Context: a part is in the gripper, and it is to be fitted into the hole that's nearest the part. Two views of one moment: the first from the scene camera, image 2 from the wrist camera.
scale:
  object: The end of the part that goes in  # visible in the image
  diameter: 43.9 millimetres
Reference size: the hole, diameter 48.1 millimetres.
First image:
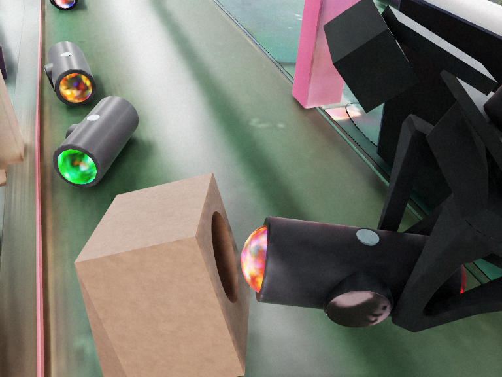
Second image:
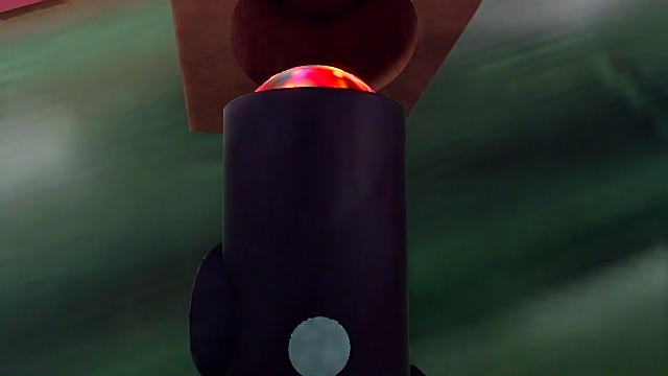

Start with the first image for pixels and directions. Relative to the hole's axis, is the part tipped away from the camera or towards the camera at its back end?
Away
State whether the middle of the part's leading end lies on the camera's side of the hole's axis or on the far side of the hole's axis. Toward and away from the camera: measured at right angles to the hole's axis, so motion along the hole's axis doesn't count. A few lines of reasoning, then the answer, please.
The first image: leading end at [241, 256], hole at [225, 256]
The second image: leading end at [315, 70], hole at [324, 46]
Let g be the gap along the axis, d the offset away from the first image's camera, and s the offset downward in the first image
s ≈ 1.4 mm
In the first image it looks 8.0 mm out along the axis: 0.98 g + 0.21 d = 8.0
In the second image it looks -2.7 mm across the axis (right is positive): 0.72 d - 0.7 s = -2.7
Solving: g = 8.7 mm, d = -2.4 mm
Final answer: Camera's side
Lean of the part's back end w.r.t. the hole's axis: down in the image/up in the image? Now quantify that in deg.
Down, 18°
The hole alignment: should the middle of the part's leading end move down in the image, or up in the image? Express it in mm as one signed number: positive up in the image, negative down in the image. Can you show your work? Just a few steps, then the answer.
Leading end at [241, 256], hole at [225, 256]
Gap along the axis ≈ 8.8 mm
Pushed straight in, it lands at [225, 259]
Its miss has a component of 2.8 px down in the image
Scale that way ≈ 1.95 px/mm
Offset = 2.8 / 1.95 = 1.4 mm
Final answer: 1.4
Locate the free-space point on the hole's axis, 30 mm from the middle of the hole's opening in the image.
[281, 244]
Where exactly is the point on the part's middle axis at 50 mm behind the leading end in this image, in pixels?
[337, 267]
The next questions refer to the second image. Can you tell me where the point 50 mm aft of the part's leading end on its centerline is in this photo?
[316, 273]
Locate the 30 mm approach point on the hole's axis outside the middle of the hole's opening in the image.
[330, 144]
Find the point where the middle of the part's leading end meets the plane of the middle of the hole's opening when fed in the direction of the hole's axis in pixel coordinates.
[314, 44]
